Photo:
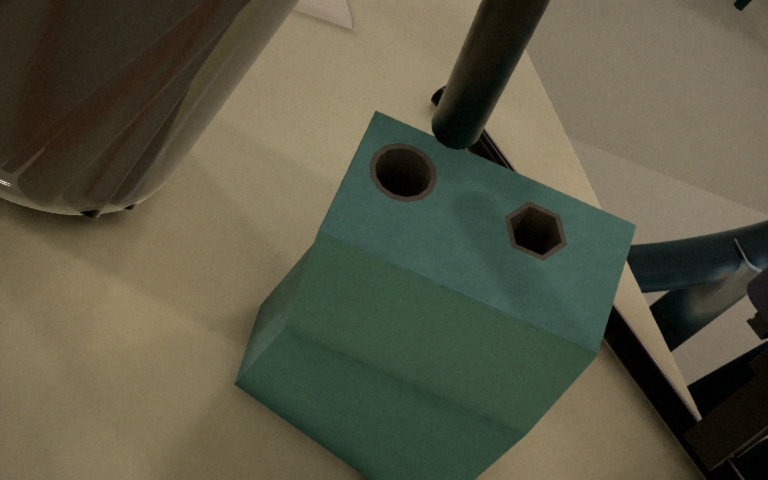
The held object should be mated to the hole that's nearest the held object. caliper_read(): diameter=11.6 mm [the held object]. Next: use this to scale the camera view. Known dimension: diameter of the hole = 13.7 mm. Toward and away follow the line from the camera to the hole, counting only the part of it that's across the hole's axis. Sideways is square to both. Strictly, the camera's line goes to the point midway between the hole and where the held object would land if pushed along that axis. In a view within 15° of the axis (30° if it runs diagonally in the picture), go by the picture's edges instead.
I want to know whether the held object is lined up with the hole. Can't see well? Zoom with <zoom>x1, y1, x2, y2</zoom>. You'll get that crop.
<zoom>310, 0, 580, 270</zoom>
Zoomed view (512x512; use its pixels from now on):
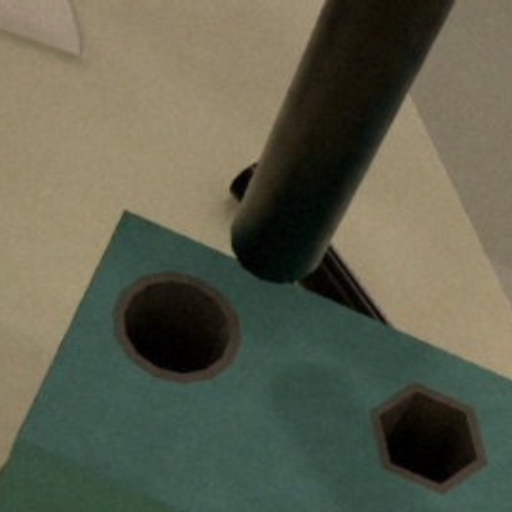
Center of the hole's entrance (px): [176, 326]
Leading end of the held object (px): [277, 239]
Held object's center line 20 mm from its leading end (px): [312, 165]
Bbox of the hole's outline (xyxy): [123, 281, 229, 373]
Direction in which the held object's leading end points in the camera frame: [-0.14, 0.32, 0.94]
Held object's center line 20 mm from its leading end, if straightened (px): [324, 139]
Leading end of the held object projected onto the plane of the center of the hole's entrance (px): [236, 325]
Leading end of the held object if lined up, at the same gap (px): [214, 240]

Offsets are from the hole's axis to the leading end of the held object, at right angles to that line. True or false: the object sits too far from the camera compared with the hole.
True

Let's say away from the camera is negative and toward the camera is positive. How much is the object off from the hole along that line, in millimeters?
-4 mm

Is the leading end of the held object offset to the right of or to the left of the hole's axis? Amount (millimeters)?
Right, 7 mm

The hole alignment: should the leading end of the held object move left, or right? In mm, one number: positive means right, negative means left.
-7

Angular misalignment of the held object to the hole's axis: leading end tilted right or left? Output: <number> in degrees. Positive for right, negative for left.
0.3

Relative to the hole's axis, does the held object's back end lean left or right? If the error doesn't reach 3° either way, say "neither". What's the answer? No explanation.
neither

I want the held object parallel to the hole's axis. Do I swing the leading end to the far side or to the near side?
Near side

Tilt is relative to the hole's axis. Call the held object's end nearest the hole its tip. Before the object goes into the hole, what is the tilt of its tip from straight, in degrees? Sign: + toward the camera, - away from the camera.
-11.2°
